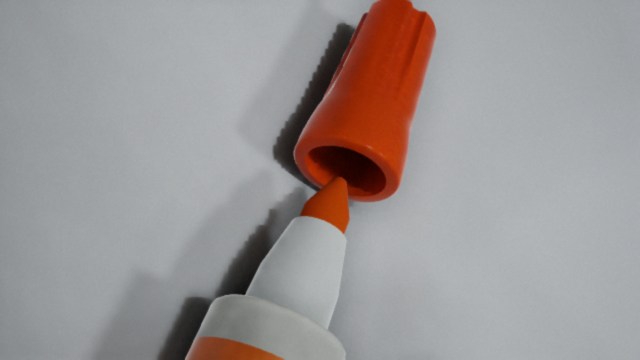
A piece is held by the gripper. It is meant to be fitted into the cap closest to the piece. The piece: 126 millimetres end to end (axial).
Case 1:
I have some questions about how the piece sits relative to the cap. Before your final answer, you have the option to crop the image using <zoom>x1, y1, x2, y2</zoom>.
<zoom>150, 30, 470, 350</zoom>
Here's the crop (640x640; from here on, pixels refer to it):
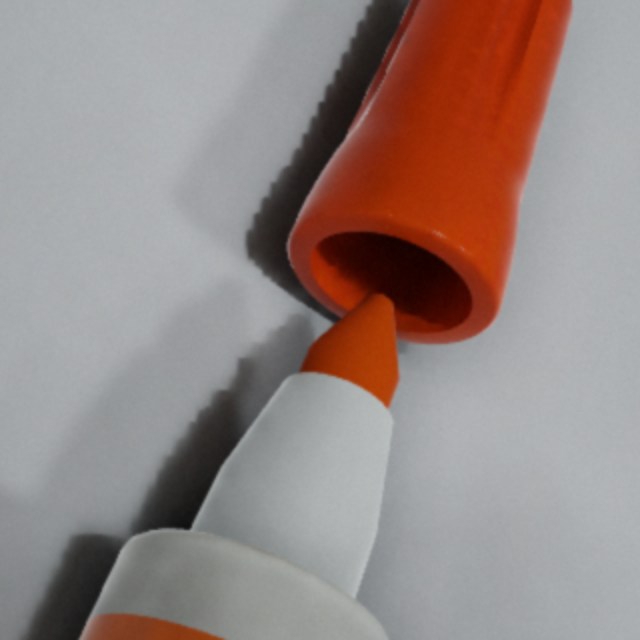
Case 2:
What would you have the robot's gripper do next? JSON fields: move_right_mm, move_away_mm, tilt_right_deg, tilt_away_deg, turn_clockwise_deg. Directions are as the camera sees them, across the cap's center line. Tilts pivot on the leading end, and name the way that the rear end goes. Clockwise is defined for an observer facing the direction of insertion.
{"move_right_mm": 0.2, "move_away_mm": 1.7, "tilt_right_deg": 2, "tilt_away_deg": 0, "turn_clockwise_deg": 0}
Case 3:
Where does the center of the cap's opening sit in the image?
(390, 284)
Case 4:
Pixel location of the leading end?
(383, 294)
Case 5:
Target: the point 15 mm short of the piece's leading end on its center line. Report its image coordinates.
(300, 496)
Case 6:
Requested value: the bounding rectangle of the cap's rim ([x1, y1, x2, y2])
[310, 231, 471, 332]
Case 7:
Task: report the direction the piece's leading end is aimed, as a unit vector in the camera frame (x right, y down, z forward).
[0.34, -0.80, 0.50]
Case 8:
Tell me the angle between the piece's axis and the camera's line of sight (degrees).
59
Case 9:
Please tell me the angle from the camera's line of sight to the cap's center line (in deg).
59
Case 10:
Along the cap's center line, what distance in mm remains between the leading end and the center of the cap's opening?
1.9 mm
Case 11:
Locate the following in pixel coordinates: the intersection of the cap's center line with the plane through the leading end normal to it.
(381, 307)
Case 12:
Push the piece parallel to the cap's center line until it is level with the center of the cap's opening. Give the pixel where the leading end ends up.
(392, 270)
